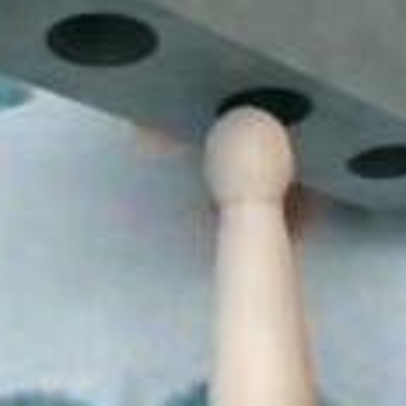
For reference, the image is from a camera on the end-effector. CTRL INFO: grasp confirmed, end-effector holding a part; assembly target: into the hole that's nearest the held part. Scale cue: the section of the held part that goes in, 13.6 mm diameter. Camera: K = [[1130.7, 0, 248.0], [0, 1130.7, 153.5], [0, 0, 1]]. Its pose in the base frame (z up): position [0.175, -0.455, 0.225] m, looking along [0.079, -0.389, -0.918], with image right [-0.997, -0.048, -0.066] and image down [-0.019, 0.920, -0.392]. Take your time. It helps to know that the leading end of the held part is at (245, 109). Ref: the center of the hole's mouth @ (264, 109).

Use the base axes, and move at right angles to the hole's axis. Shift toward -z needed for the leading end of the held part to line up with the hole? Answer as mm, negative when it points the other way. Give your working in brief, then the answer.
Move to the right ≈ 3.0 mm, along [-0.99, -0.10, -0.04]
Move further from the camera ≈ 6.3 mm, along [0.04, 0.00, -1.00]
z: 3.0 × -0.04 + 6.3 × -1.0 = -6.4 mm
So: 6.4
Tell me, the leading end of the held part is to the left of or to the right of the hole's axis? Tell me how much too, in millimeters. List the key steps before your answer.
Leading end at (245, 109), hole at (264, 109)
Gap along the axis ≈ 2.8 mm
Pushed straight in, it lands at (244, 93)
Its miss has a component of 18.7 px to the left
Scale that way ≈ 6.24 px/mm
Offset = 18.7 / 6.24 = 3.0 mm
So: 3.0 mm left
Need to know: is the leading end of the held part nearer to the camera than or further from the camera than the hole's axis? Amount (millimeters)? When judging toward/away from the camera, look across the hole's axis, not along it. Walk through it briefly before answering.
Leading end at (245, 109), hole at (264, 109)
Gap along the axis ≈ 2.8 mm
Pushed straight in, it lands at (244, 93)
Its miss has a component of 17.2 px nearer to the camera
Scale that way ≈ 2.73 px/mm
Offset = 17.2 / 2.73 = 6.3 mm
So: 6.3 mm nearer
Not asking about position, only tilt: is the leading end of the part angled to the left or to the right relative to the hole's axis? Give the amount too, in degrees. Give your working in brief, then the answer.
Leading end at (245, 109)
30 mm back along its center line: (256, 298)
If it were straight, that would be at (255, 294)
The difference has a component of 0.5 px to the right
At about 6.78 px/mm, that's 0.5 / 6.78 = 0.1 mm
Its tail end leans asin(0.1 / 30) = 0° that way
So: 0 degrees
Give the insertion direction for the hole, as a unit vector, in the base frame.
[0.10, -1.00, 0.00]
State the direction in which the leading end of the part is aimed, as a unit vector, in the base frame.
[0.10, -0.99, 0.10]
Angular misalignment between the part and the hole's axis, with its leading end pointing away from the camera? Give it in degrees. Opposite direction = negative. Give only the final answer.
-6
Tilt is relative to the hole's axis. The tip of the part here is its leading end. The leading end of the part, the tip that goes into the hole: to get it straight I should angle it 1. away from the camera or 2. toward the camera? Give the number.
1
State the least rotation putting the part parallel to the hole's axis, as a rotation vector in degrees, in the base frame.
[6, 1, 0]
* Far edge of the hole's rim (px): (265, 130)
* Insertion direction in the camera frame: [-0.05, -0.92, 0.40]
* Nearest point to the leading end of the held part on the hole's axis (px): (265, 125)
